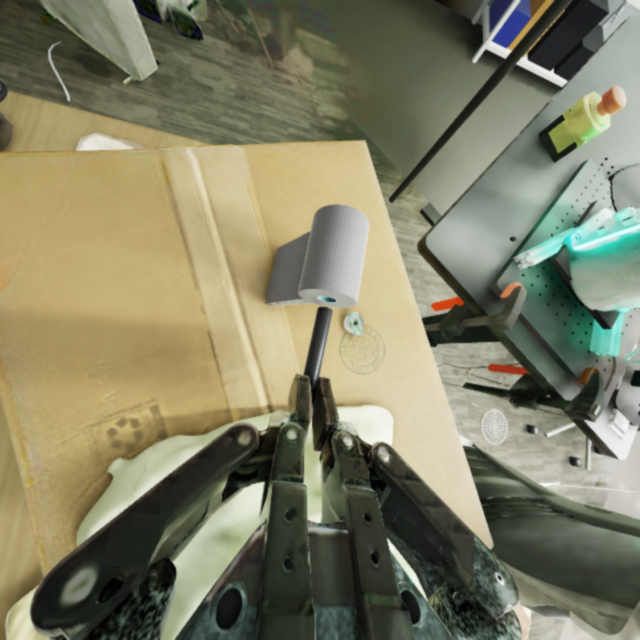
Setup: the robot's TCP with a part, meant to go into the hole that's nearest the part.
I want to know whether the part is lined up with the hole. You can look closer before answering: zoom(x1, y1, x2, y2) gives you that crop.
zoom(270, 280, 380, 390)
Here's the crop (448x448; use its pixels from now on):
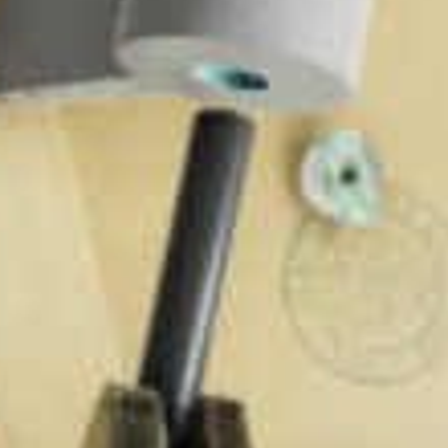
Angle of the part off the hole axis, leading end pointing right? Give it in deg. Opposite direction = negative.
+1
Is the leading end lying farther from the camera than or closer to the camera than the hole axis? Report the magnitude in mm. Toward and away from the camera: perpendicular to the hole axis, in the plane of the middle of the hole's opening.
Can't tell exactly from this view: probably between 2 mm closer and 9 mm farther. I'd look again from closer, or from another side.
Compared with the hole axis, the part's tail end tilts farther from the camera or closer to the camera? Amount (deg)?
4 deg farther
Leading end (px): (226, 112)
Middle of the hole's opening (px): (233, 79)
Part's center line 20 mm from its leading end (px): (202, 231)
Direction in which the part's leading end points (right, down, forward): [0.20, -0.97, 0.10]
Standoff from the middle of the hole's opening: 5 mm
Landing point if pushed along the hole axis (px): (232, 81)
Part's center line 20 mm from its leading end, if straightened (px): (205, 231)
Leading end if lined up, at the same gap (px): (227, 110)
